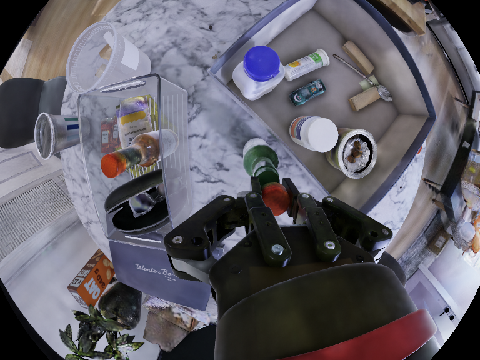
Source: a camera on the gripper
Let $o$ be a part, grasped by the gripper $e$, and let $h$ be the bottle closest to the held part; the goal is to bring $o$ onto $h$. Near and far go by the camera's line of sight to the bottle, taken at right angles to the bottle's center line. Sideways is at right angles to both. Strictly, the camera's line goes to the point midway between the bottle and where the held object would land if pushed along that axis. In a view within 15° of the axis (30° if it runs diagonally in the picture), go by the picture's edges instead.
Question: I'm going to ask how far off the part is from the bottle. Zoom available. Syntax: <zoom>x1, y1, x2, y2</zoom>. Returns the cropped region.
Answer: <zoom>220, 140, 320, 240</zoom>
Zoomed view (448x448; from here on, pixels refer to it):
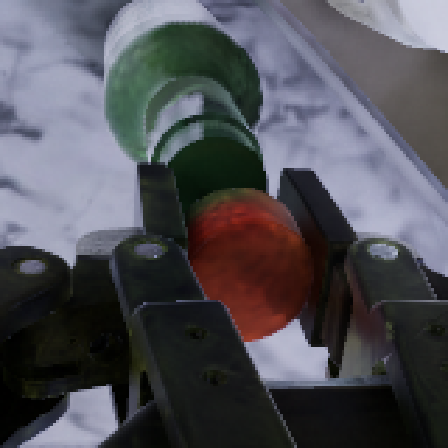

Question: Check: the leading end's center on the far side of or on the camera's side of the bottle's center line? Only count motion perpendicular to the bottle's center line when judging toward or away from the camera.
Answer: Far side

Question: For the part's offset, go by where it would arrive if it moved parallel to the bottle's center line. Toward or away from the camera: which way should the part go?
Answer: Toward the camera

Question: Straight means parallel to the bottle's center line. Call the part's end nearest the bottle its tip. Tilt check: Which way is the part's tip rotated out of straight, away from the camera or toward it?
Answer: The tip is rotated 5° toward the camera.

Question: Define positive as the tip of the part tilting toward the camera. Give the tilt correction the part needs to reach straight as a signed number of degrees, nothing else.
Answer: -5

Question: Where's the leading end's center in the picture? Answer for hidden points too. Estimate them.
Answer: (234, 247)

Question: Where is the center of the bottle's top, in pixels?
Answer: (214, 189)

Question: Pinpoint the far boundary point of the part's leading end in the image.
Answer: (251, 298)

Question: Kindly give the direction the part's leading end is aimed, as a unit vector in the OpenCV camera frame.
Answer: [-0.01, -0.40, 0.92]

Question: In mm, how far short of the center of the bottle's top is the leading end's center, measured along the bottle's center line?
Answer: 11 mm

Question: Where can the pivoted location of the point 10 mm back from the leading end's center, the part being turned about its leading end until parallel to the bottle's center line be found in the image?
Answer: (241, 268)

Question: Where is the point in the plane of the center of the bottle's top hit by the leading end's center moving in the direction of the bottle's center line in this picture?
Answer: (227, 226)
